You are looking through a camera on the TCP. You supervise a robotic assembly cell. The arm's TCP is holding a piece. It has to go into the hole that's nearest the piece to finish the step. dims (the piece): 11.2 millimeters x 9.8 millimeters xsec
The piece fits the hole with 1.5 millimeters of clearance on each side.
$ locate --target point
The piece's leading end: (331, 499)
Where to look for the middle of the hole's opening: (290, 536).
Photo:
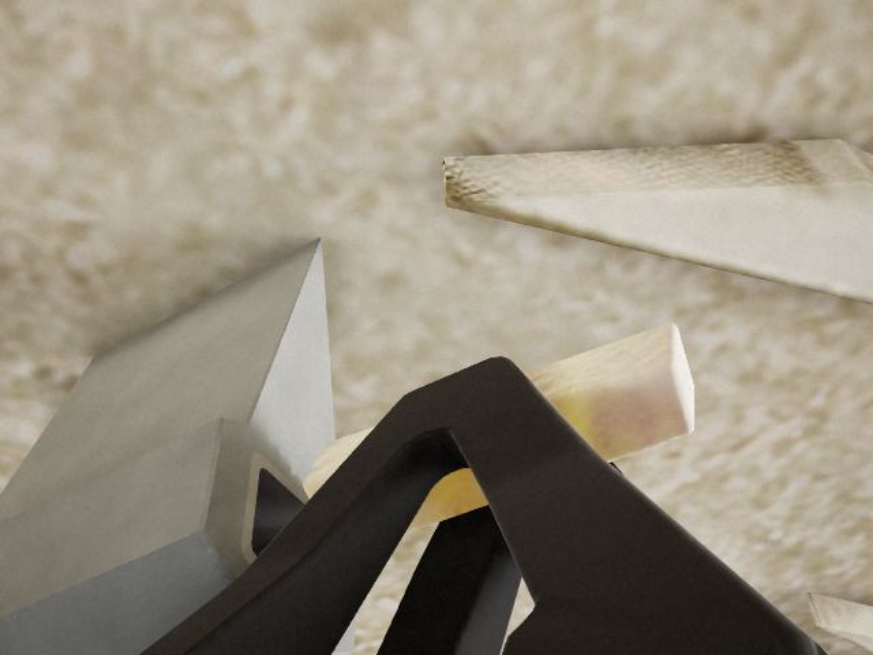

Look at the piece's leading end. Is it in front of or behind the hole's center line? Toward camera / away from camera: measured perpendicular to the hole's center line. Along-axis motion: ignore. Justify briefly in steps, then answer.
Leading end at (331, 499), hole at (290, 536)
Gap along the axis ≈ 5.2 mm
Pushed straight in, it lands at (297, 513)
Its miss has a component of 14.2 px away from the viewer
Scale that way ≈ 4.18 px/mm
Offset = 14.2 / 4.18 = 3.4 mm
So: Behind
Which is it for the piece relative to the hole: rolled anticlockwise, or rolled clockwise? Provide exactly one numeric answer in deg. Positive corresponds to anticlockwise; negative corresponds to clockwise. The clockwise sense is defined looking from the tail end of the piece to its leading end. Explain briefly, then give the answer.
Across its leading end, its midline runs from (308, 463) to (353, 534)
Matched to the hole, that would run from (303, 474) to (356, 522)
So it's rolled about 21° clockwise
So: -21
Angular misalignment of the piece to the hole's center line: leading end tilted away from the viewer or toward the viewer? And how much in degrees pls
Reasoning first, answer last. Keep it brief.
If it were straight, the piece would be seen about 62° from end-on
It's seen about 57° from end-on
Its tail end leans 62 - 57 = 5° toward the viewer, so its leading end points away from the viewer
So: Away, 5°
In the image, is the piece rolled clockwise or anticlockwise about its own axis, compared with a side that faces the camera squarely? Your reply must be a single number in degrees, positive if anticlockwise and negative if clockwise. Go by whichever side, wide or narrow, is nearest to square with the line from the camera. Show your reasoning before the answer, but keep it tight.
Across its leading end, its midline runs from (308, 463) to (353, 534)
Square to the camera, that would run from (317, 456) to (345, 542)
So it's rolled about 25° anticlockwise
So: 25
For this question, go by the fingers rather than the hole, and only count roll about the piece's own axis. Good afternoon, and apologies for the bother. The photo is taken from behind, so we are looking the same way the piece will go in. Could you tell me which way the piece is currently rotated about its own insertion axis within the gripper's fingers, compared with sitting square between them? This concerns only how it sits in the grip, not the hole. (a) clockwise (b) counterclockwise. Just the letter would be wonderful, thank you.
a
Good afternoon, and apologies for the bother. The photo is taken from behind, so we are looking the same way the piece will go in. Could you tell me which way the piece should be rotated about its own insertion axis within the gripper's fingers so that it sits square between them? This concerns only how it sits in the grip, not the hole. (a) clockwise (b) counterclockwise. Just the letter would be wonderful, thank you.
b
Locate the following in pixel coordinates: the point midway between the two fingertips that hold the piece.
(493, 414)
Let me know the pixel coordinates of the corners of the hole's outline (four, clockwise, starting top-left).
(260, 464), (326, 524), (321, 609), (248, 550)
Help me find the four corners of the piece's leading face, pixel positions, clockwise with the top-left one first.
(322, 442), (365, 511), (340, 558), (293, 485)
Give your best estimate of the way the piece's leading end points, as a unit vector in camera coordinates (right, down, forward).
[-0.85, 0.35, 0.40]
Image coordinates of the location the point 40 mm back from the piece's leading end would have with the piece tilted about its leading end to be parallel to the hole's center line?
(627, 373)
